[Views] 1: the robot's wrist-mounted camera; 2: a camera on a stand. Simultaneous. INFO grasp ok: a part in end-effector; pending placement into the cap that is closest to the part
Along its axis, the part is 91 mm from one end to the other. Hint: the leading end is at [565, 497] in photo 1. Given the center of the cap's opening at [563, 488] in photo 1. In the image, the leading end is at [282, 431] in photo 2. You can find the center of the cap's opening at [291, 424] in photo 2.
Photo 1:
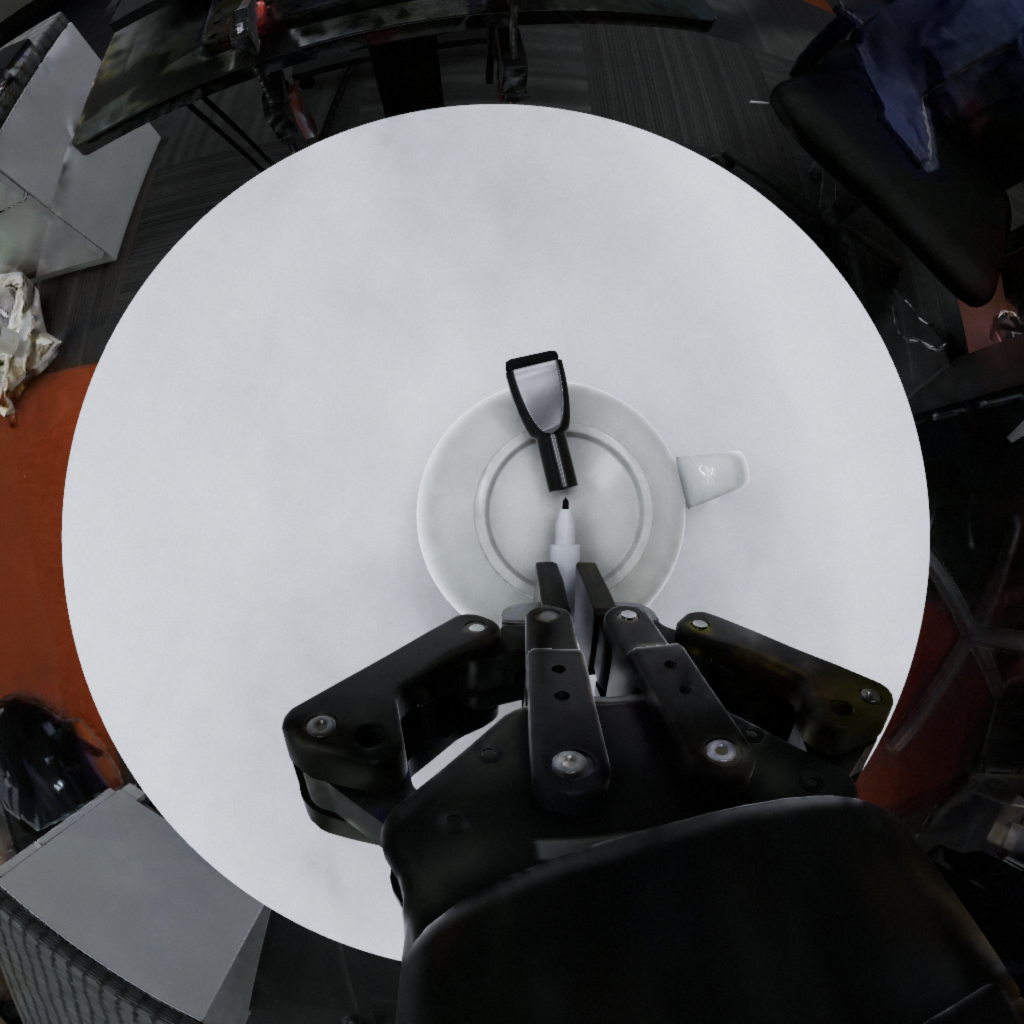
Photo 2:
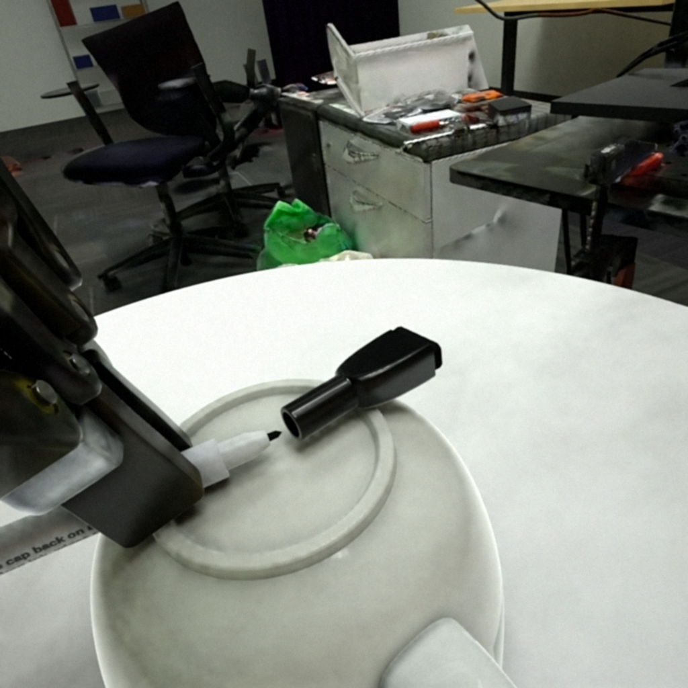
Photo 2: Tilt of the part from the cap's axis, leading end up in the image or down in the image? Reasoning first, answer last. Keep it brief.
Leading end at [282, 431]
50 mm back along its center line: [79, 517]
If it were straight, that would be at [84, 552]
The difference has a component of 33.9 px up in the image
At about 4.55 px/mm, that's 33.9 / 4.55 = 7.5 mm
Its back end leans asin(7.5 / 50) = 9° that way, so its leading end points down in the image
=> Down

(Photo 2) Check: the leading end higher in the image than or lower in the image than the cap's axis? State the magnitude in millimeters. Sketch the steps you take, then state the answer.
Leading end at [282, 431], cap at [291, 424]
Gap along the axis ≈ 2.8 mm
Pushed straight in, it lands at [291, 426]
Its miss has a component of 1.4 px down in the image
Scale that way ≈ 3.92 px/mm
Offset = 1.4 / 3.92 = 0.4 mm
=> Lower, 0.4 mm

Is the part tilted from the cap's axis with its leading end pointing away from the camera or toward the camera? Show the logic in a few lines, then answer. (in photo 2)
If it were straight, the part would be seen about 74° from end-on
It's seen about 85° from end-on
Its back end leans 85 - 74 = 11° away from the camera, so its leading end points toward the camera
=> Toward

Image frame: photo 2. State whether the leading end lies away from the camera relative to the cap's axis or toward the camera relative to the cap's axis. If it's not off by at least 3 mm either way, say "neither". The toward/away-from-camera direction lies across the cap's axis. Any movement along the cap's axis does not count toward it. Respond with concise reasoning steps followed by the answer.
Photo 2: leading end at [282, 431], cap at [291, 424]
Photo 1: leading end at [565, 497], cap at [563, 488]
Let g be the gap along the axis, d the offset away from photo 2's camera, and s the offset downward in photo 2
s ≈ 0.4 mm
In photo 2 it looks 2.7 mm out along the axis: 0.95 g + 0.3 d = 2.7
In photo 1 it looks 0.0 mm across the axis (right is positive): -0.82 d + 0.57 s = 0.0
Solving: g = 2.8 mm, d = 0.3 mm
=> neither
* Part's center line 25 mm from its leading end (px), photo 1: [564, 571]
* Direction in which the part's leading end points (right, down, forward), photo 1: [0.01, -1.00, -0.01]
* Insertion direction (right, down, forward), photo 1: [-0.23, -0.97, 0.01]
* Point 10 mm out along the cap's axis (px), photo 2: [257, 445]
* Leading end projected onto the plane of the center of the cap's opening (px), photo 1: [563, 488]
